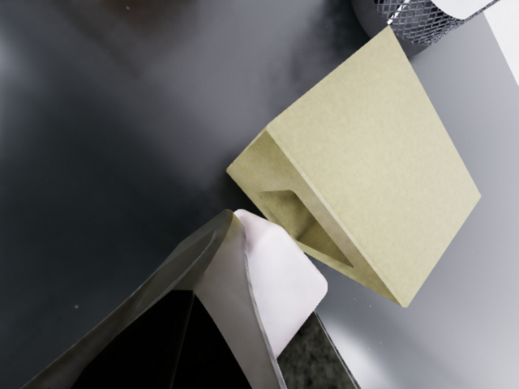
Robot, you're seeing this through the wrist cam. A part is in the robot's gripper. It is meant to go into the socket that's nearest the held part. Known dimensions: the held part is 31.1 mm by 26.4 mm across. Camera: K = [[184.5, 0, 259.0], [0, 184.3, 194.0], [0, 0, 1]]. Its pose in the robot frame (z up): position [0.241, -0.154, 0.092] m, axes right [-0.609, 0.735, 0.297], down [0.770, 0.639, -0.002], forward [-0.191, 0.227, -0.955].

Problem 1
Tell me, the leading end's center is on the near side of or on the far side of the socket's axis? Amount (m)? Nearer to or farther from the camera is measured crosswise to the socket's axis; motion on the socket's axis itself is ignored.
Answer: 0.000 m

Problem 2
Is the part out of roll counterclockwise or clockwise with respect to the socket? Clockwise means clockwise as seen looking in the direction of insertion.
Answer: clockwise

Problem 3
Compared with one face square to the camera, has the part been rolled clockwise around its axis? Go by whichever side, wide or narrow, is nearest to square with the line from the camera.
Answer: yes

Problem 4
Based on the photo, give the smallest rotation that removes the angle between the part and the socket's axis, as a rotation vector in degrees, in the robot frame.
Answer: [0, 1, -1]

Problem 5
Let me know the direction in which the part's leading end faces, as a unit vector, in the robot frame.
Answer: [-0.99, 0.14, -0.02]

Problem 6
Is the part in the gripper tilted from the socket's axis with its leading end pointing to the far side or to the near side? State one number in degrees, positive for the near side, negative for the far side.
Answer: -1

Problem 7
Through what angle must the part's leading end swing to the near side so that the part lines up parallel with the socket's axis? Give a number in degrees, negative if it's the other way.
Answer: 1

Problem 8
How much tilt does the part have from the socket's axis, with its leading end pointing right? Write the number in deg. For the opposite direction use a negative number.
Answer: -1

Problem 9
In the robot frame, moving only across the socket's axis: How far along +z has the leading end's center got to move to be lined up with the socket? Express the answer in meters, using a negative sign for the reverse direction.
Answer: 0.000

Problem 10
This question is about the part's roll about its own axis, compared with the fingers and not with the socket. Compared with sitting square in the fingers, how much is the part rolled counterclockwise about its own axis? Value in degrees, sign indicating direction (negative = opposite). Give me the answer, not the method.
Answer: 1

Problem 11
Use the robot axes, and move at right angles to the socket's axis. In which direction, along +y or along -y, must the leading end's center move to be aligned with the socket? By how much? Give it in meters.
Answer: 0.000 m

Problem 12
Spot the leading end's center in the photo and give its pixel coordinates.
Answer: (279, 239)

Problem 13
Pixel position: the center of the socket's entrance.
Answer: (294, 222)

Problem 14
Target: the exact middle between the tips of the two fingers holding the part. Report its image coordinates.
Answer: (244, 265)

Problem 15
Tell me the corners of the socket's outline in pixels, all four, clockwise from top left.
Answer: (254, 192), (292, 189), (356, 269), (296, 240)

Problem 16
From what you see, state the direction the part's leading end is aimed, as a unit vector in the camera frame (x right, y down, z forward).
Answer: [0.70, -0.67, 0.24]

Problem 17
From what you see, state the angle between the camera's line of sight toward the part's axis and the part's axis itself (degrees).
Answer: 82 degrees

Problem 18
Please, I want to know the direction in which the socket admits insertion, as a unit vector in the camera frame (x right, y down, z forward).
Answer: [0.71, -0.66, 0.22]

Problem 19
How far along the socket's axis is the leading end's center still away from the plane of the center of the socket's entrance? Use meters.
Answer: 0.008 m
